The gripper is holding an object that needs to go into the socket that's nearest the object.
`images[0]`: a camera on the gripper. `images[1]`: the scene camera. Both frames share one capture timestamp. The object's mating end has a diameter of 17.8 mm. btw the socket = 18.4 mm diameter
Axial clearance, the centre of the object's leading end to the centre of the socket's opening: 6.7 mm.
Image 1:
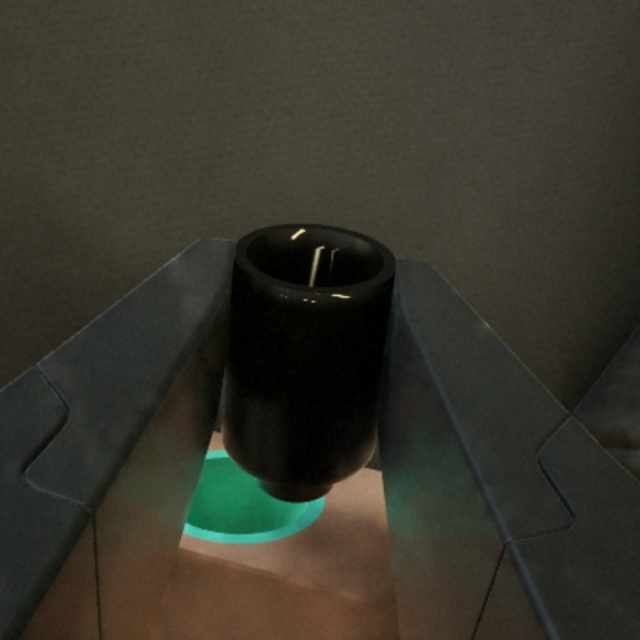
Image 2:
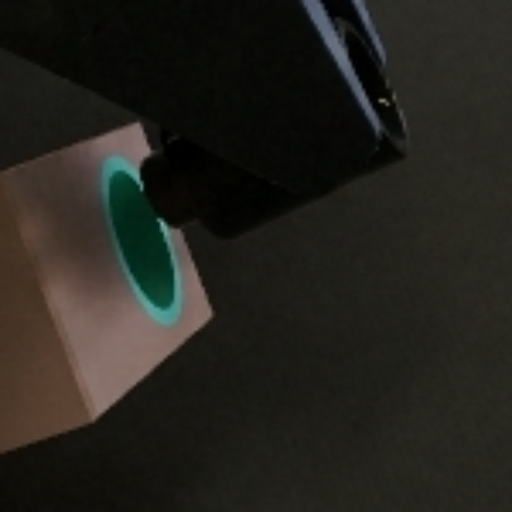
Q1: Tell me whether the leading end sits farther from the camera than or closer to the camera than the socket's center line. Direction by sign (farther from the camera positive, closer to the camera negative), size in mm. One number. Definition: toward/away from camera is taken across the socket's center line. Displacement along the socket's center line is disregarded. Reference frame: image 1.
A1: -7
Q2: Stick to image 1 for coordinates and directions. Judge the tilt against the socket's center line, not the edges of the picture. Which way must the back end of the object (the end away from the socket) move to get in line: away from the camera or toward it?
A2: Away from the camera
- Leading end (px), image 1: (294, 480)
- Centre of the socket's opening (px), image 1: (236, 493)
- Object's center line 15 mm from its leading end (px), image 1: (305, 371)
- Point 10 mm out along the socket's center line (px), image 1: (242, 422)
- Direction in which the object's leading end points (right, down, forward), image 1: [-0.12, 0.90, 0.42]
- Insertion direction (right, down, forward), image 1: [-0.12, 0.94, 0.32]
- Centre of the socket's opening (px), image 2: (142, 239)
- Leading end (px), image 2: (158, 195)
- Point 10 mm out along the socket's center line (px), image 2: (215, 213)
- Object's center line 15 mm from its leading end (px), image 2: (267, 140)
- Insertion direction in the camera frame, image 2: [-0.91, 0.34, 0.24]
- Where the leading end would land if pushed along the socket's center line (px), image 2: (108, 214)
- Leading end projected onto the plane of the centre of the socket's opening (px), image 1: (289, 529)
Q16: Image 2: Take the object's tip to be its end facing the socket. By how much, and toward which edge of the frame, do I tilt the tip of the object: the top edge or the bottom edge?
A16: 6.1° toward the top edge
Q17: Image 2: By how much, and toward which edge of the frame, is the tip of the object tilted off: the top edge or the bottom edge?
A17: 6.1° toward the bottom edge
